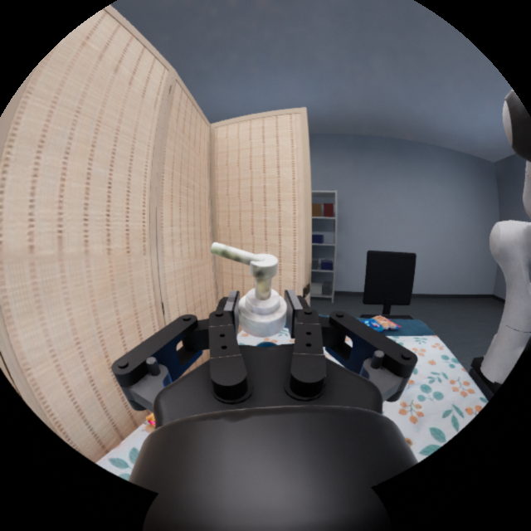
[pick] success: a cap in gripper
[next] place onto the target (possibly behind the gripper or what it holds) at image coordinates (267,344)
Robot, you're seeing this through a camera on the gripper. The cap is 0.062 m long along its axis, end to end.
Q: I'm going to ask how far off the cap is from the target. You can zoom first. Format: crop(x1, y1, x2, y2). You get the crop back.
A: crop(190, 250, 300, 360)
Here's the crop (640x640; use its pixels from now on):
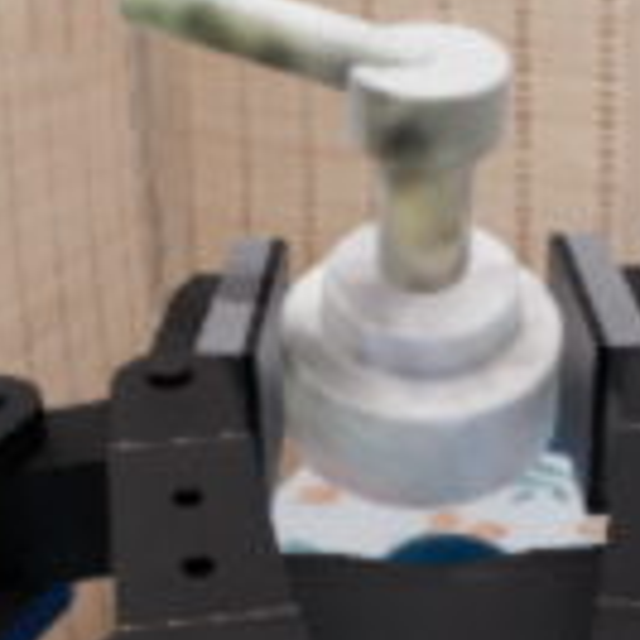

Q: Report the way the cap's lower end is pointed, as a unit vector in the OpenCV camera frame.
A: [-0.03, 0.88, 0.48]

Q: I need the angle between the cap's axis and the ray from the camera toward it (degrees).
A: 46 deg

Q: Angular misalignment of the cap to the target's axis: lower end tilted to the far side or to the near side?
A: Far side

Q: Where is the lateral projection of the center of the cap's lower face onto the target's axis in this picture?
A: (450, 420)

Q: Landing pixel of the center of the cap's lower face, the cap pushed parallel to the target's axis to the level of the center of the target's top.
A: (418, 538)

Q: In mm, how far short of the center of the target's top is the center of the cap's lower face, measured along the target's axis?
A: 19.4 mm

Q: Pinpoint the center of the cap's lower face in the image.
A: (418, 412)

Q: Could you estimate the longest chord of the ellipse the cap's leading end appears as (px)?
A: 272 px

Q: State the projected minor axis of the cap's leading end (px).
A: 186 px

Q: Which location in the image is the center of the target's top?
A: (449, 547)

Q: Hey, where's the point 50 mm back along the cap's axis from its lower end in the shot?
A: (428, 80)

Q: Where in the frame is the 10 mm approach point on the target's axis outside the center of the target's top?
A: (449, 484)

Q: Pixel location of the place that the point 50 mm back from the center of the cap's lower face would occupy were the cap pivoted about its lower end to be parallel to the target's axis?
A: (419, 36)
